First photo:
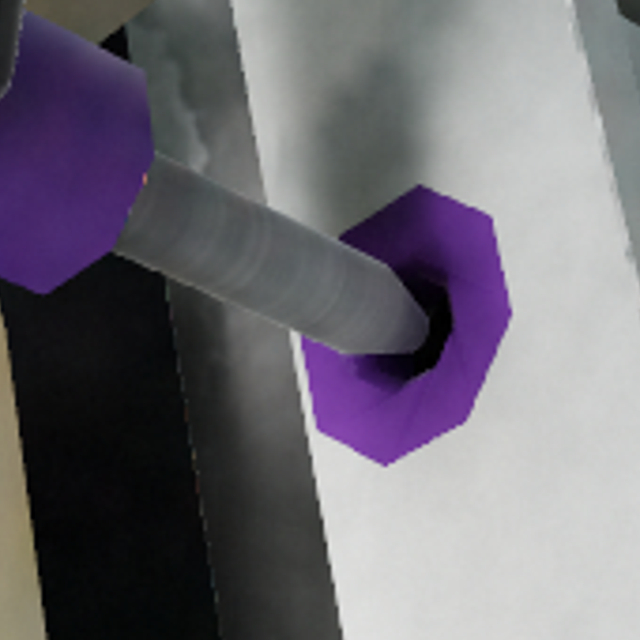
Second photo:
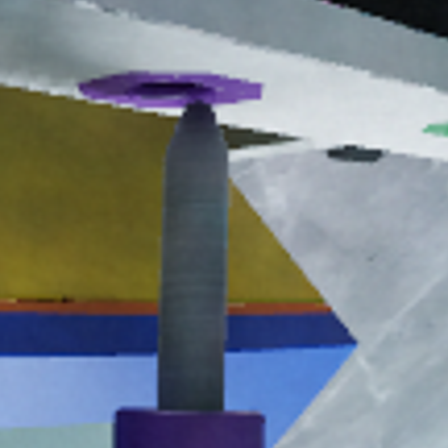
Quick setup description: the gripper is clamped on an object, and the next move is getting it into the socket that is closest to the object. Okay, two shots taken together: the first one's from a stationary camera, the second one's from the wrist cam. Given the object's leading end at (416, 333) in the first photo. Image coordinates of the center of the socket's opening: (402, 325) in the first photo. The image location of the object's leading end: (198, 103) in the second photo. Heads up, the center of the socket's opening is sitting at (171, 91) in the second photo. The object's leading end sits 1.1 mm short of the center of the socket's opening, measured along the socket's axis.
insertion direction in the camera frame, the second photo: [-0.01, -0.96, 0.27]
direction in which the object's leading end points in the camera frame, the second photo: [0.02, -0.94, 0.33]
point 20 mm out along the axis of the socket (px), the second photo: (169, 307)
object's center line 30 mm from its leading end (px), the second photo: (189, 430)
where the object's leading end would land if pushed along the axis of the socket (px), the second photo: (198, 91)
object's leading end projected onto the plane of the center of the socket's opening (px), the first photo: (428, 337)

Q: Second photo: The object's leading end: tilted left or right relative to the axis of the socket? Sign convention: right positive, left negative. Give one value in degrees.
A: 2

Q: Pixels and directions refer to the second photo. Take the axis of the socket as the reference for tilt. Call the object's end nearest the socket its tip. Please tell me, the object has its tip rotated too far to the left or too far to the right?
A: Too far to the right.

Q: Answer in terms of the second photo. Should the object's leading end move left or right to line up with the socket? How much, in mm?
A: left, 3 mm

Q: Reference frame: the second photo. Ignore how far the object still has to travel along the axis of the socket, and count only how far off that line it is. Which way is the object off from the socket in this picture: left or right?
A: right

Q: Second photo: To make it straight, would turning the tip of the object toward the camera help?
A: Yes
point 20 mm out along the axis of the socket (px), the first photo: (168, 237)
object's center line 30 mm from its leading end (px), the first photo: (46, 160)
